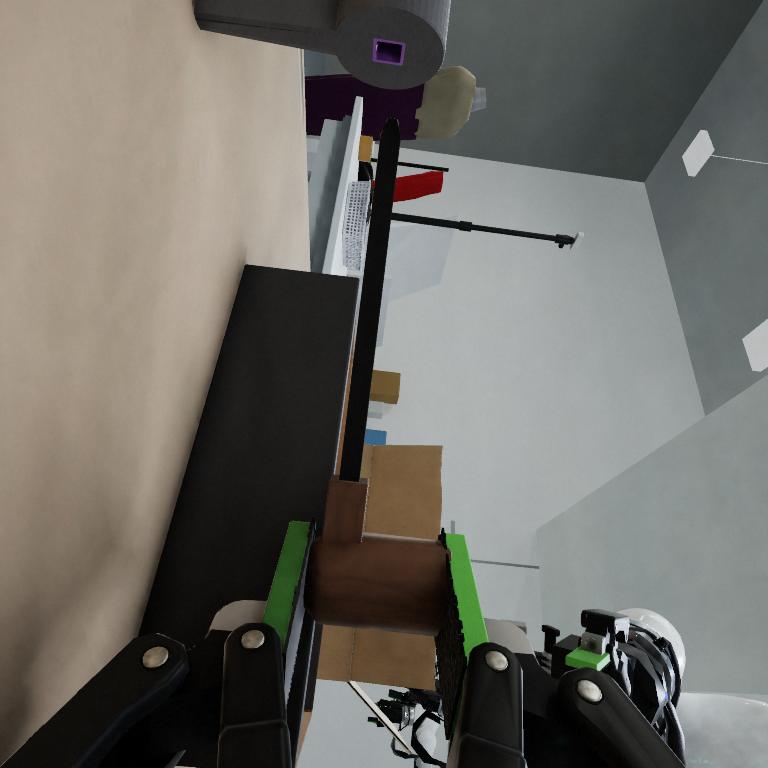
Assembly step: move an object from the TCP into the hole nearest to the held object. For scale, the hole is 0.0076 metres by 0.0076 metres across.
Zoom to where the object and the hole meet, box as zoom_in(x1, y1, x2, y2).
zoom_in(290, 10, 510, 230)
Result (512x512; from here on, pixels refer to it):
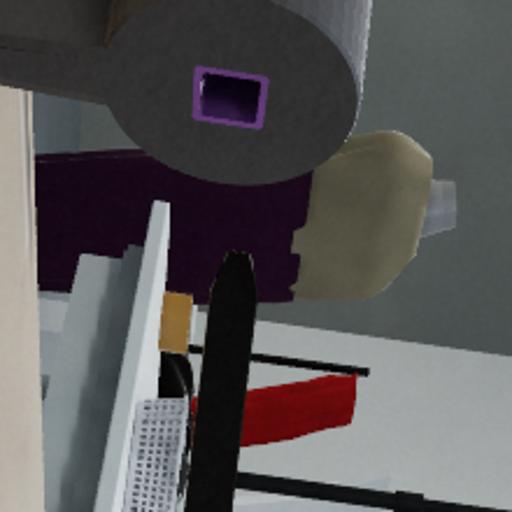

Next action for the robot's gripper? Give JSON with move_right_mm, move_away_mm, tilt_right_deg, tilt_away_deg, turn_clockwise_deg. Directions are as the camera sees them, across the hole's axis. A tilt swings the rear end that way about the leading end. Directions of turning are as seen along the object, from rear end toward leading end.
{"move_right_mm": -3.6, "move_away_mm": 1.7, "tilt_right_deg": 0, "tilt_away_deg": -4, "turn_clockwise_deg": 2}

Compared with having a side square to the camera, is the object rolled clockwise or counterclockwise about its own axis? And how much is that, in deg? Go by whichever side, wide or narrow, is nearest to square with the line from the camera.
Counterclockwise, 1°
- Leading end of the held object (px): x=239, y=256
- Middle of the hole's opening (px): x=229, y=98
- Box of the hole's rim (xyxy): [199, 72, 261, 123]
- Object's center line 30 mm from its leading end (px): x=211, y=490
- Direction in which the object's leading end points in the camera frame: [0.12, -0.99, 0.02]
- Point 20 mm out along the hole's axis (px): x=211, y=243
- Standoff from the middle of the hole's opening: 22.2 mm
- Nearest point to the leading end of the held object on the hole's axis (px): x=209, y=260
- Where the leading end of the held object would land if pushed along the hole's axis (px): x=258, y=93
